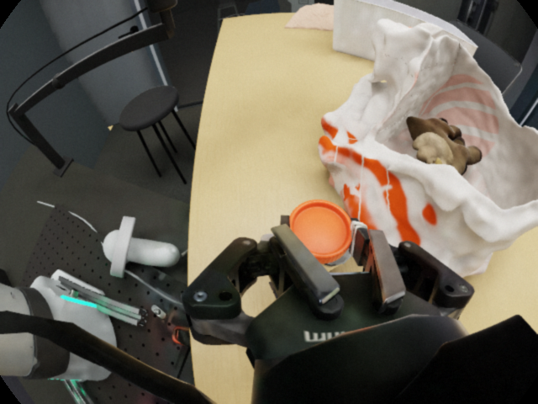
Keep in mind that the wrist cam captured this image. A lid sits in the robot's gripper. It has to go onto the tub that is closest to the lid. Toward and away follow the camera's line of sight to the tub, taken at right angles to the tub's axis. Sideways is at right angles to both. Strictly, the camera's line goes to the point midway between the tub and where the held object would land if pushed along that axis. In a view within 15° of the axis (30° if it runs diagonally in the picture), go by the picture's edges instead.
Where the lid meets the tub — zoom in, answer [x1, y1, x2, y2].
[220, 170, 360, 310]
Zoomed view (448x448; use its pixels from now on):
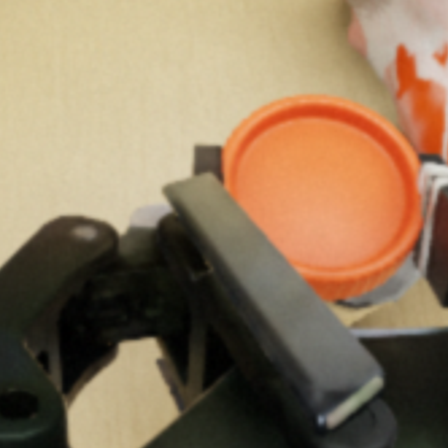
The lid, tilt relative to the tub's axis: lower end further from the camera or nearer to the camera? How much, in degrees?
Nearer, 7 degrees
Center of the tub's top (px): (355, 226)
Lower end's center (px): (317, 201)
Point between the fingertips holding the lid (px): (313, 182)
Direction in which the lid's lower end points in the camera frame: [0.01, 0.59, 0.81]
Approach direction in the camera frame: [0.05, 0.49, 0.87]
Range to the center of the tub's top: 19.1 cm
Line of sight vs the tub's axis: 23 degrees
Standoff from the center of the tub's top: 17.4 mm
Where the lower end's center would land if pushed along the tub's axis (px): (307, 225)
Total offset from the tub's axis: 13.3 mm
